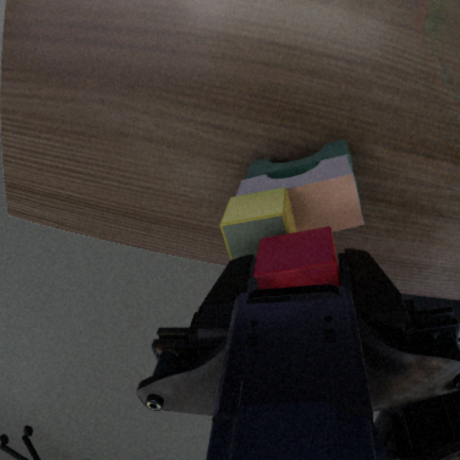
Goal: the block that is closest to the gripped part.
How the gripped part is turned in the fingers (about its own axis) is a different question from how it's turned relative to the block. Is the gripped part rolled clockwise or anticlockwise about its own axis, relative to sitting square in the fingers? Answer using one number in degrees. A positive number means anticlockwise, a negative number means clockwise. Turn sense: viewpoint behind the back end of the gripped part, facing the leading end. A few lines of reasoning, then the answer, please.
Across its leading end, its midline runs from (267, 265) to (336, 254)
Square in the fingers, that would run from (266, 262) to (336, 257)
So it's rolled about 6° anticlockwise
So: +6
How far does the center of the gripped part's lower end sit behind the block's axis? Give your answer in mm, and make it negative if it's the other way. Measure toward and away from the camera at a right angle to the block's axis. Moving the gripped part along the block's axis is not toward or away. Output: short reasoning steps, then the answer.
Leading end at (301, 260), block at (259, 248)
Gap along the axis ≈ 5.2 mm
Pushed straight on, it lands at (301, 254)
Its miss has a component of 2.0 px away from the viewer
Scale that way ≈ 1.93 px/mm
Offset = 2.0 / 1.93 = 1.0 mm
So: +1.0
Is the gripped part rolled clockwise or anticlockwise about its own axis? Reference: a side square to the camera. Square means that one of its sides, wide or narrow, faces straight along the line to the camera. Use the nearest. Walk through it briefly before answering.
Across its leading end, its midline runs from (267, 265) to (336, 254)
Square to the camera, that would run from (266, 260) to (336, 260)
So it's rolled about 11° anticlockwise
So: anticlockwise
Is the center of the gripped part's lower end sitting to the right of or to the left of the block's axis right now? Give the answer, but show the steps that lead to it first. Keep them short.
Leading end at (301, 260), block at (259, 248)
Gap along the axis ≈ 5.2 mm
Pushed straight on, it lands at (301, 254)
Its miss has a component of 42.5 px to the right
Scale that way ≈ 2.26 px/mm
Offset = 42.5 / 2.26 = 18.8 mm
So: right
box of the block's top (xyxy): [218, 212, 298, 280]
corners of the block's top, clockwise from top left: (218, 224), (284, 212), (298, 270), (236, 280)
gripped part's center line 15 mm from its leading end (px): (301, 279)
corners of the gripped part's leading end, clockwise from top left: (259, 237), (330, 225), (341, 281), (274, 292)
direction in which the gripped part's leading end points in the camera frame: [-0.05, -0.36, 0.93]
